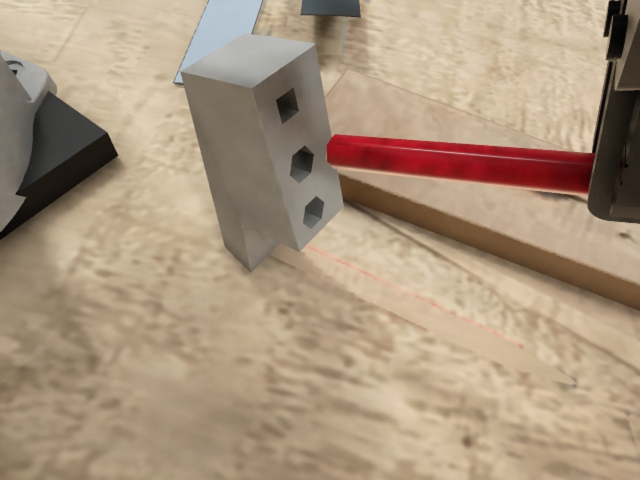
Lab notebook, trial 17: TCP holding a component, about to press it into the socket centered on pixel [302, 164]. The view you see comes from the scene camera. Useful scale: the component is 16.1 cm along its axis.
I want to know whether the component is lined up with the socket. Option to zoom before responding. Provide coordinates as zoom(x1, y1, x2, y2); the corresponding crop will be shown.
zoom(240, 40, 440, 240)
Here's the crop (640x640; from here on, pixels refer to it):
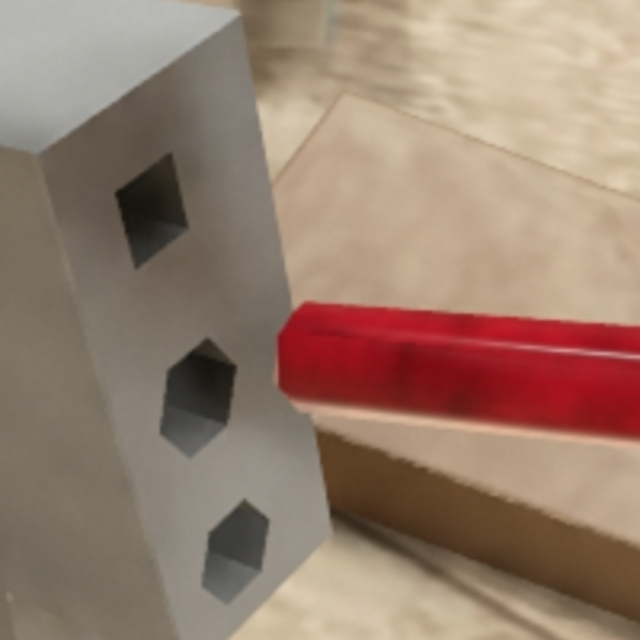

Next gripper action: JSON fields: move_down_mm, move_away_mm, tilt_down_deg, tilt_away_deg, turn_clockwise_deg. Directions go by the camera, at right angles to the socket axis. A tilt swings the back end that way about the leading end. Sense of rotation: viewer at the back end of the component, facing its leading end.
{"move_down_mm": 6.3, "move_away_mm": 4.4, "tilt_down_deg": 10, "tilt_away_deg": -9, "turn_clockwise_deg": 0}

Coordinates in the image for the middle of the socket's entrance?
(198, 399)

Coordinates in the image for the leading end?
(291, 356)

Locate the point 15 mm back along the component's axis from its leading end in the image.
(450, 371)

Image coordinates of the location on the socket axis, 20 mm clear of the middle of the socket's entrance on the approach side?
(366, 455)

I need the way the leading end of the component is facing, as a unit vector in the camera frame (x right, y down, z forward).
[-0.89, -0.17, 0.42]

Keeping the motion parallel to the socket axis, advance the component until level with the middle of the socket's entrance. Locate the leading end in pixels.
(191, 326)

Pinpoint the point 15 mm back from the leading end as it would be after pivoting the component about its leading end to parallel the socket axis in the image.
(432, 398)
